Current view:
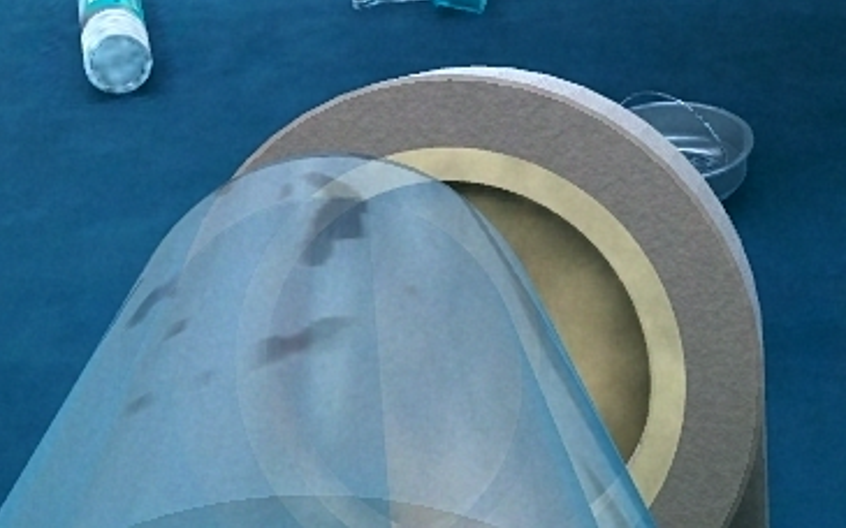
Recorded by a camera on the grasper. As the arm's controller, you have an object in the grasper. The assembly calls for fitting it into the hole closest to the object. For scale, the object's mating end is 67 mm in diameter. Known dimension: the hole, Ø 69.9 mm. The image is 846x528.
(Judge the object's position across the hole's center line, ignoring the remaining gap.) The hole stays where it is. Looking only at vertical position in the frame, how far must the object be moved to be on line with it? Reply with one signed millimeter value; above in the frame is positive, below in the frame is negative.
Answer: -10.0 mm

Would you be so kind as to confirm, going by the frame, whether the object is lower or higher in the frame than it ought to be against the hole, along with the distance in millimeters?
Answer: Higher, 10.0 mm

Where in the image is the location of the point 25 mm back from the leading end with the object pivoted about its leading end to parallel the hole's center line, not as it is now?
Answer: (292, 389)

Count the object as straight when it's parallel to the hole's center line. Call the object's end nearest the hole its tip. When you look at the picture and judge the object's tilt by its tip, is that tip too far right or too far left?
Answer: The tip is too far left.

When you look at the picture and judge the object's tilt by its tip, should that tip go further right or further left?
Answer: The tip should go further right.

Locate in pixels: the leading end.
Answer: (334, 354)

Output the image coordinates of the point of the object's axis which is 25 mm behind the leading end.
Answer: (333, 398)

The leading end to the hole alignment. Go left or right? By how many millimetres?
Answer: 13.4 mm right

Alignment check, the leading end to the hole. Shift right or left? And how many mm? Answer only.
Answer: 13.4 mm right

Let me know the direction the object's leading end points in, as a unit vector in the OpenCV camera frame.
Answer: [0.00, -0.08, 1.00]

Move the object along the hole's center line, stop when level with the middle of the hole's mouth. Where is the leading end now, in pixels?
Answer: (379, 315)

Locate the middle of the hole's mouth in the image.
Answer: (452, 374)

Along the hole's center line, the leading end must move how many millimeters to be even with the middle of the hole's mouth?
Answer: 33.1 mm

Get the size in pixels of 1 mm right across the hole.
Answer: 5.5
